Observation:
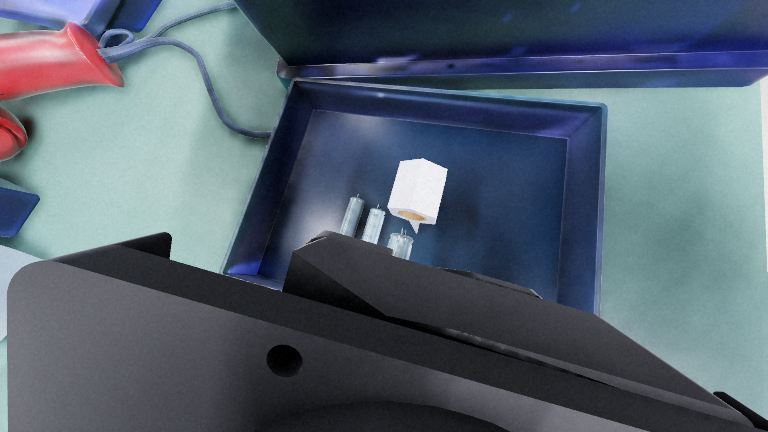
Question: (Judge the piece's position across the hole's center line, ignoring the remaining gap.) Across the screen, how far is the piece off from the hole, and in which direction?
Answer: 2 mm to the left
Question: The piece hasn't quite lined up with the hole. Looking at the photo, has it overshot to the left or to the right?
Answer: It has overshot to the left.
